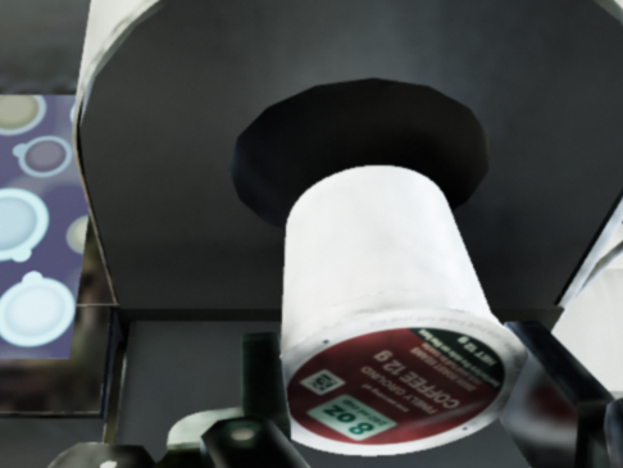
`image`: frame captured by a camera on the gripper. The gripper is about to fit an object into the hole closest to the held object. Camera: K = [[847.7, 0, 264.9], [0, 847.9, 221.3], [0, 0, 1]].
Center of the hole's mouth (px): x=358, y=168
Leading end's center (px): x=365, y=218
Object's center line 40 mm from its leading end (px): x=390, y=369
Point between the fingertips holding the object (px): x=386, y=369
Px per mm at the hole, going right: 4.7
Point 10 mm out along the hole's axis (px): x=362, y=206
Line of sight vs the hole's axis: 52.4°
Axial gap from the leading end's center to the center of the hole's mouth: 4 mm
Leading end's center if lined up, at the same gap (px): x=360, y=184
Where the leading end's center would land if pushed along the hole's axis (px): x=364, y=202
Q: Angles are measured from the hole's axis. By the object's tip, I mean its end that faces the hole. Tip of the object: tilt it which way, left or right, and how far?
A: 3.1° to the right
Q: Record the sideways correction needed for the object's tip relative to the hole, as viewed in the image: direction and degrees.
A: Right, 3.1°
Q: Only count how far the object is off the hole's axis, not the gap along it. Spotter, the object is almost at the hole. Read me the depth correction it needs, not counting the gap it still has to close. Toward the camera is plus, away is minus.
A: +13 mm
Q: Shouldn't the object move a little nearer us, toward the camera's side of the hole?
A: Yes
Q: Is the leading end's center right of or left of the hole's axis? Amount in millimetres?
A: Right, 1 mm
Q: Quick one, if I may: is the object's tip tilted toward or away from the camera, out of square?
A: Away
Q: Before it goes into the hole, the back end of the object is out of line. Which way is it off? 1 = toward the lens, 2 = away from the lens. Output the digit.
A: 1
